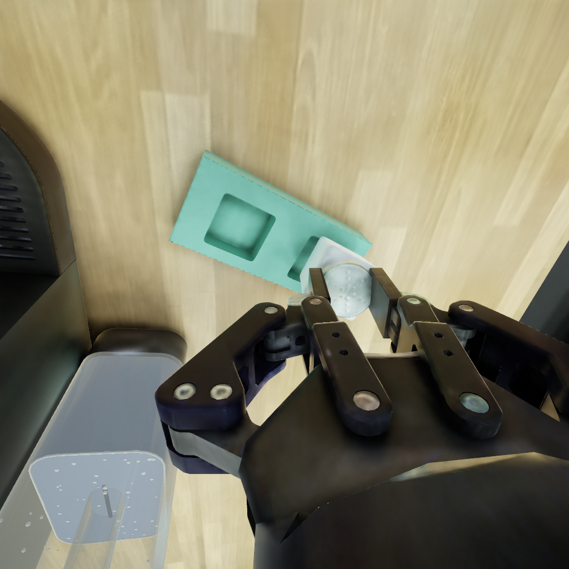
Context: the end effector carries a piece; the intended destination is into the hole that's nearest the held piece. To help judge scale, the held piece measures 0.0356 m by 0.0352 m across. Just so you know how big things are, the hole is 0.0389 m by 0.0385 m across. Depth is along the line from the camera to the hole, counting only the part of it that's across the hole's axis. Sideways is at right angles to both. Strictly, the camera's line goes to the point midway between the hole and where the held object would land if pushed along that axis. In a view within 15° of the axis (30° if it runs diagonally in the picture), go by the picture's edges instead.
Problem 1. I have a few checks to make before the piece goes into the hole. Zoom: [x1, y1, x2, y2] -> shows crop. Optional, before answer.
[230, 180, 410, 360]
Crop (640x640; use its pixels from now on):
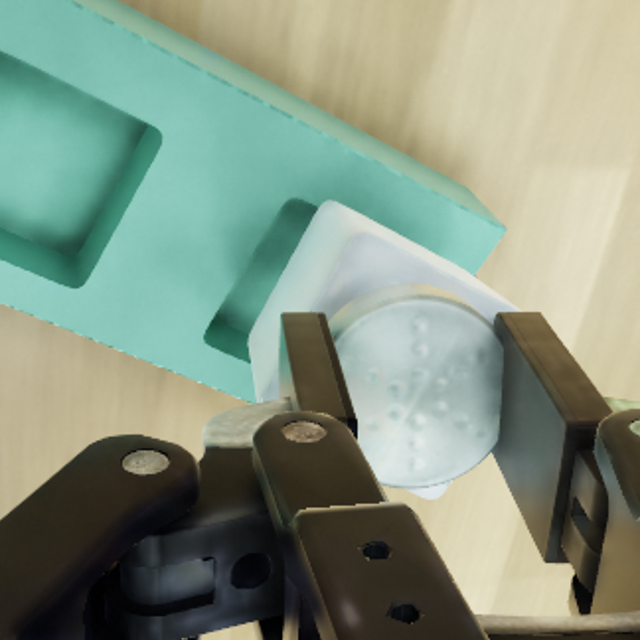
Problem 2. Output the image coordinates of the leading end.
(357, 309)
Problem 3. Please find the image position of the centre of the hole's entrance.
(317, 304)
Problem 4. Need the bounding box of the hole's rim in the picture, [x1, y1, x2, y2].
[198, 192, 437, 402]
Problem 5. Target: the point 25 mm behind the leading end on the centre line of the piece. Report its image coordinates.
(375, 336)
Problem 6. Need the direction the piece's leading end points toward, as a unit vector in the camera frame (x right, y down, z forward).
[0.01, -0.25, 0.97]
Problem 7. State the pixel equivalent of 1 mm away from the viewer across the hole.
3.9
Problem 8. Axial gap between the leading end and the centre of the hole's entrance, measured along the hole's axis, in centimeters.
1.04 cm
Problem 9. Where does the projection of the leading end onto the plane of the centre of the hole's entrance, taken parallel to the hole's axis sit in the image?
(344, 287)
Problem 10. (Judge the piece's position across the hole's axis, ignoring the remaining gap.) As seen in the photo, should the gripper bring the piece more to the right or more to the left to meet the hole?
It should bring it more to the left.
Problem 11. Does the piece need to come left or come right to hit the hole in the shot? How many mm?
Left, 6.8 mm
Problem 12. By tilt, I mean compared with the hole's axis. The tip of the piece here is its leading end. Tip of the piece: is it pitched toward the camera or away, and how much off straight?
Away, 19°
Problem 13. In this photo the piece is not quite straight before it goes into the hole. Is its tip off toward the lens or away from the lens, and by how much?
Away from the lens, 19°
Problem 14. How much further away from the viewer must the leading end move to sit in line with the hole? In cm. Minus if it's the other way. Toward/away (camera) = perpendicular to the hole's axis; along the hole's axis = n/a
0.04
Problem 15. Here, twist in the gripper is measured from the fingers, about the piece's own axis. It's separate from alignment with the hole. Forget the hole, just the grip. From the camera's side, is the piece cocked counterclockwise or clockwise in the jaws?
clockwise
